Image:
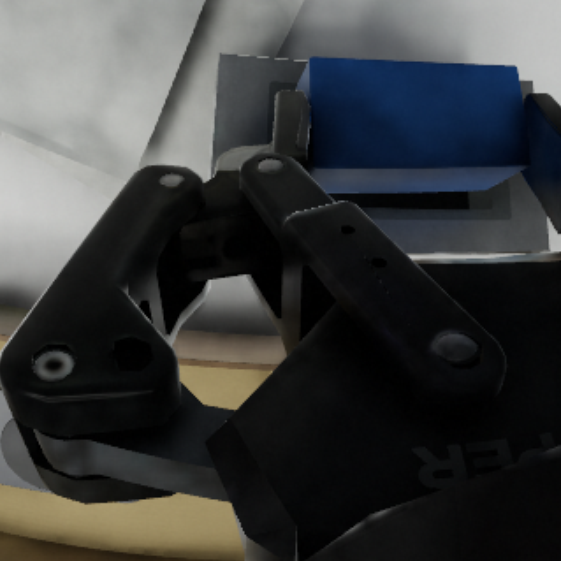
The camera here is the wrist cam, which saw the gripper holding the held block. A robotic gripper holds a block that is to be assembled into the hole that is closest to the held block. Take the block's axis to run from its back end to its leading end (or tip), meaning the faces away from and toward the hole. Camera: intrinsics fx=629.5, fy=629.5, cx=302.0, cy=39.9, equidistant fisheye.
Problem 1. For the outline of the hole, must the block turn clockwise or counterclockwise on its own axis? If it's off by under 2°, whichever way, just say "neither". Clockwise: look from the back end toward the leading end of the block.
clockwise

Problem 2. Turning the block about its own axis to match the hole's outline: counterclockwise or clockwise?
clockwise

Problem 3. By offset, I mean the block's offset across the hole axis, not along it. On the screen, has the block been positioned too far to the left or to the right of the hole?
It has been positioned too far to the left.

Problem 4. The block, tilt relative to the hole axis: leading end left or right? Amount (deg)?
0.0°

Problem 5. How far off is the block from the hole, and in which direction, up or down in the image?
1.6 mm up
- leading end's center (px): (391, 145)
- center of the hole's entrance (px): (394, 153)
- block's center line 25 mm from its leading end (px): (421, 117)
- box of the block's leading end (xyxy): [290, 96, 487, 193]
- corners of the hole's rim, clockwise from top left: (289, 93), (485, 107), (493, 209), (286, 203)
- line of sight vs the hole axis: 24.2°
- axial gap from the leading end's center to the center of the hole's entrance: 2.8 mm
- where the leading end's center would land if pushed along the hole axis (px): (388, 148)
